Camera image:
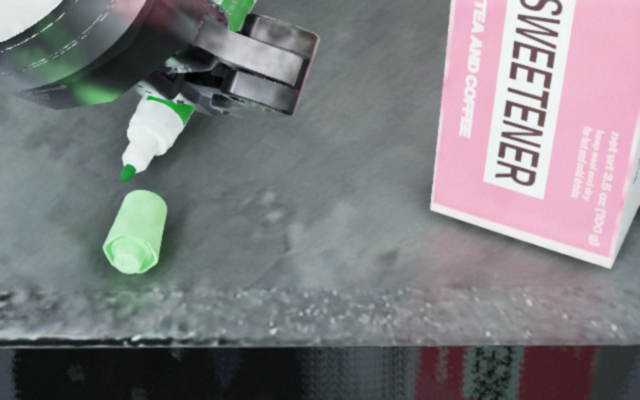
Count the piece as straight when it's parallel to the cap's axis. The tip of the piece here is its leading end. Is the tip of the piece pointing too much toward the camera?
No

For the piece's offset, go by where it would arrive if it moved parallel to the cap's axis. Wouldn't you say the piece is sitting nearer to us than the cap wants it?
Yes

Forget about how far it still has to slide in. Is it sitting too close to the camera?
Yes

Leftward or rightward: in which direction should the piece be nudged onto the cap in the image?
Rightward

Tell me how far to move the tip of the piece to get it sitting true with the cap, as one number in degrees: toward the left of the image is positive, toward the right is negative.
-10.3°

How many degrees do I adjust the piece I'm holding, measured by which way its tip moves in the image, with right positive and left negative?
10.3°
